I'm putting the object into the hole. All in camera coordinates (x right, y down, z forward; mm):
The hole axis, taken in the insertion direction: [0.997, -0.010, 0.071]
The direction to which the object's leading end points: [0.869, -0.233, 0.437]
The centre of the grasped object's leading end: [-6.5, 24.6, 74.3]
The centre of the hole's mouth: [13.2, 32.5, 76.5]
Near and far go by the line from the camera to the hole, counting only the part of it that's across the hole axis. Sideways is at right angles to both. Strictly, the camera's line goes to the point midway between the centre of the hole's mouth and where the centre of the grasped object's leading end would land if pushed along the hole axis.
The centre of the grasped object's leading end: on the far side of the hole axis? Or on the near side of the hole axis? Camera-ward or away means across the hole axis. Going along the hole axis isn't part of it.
Near side

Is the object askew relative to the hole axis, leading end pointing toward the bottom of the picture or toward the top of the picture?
Up

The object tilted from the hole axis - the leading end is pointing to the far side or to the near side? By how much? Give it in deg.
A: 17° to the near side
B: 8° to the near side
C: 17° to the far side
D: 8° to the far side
C

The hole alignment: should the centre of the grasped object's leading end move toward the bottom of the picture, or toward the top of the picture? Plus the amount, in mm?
Down, 7.3 mm
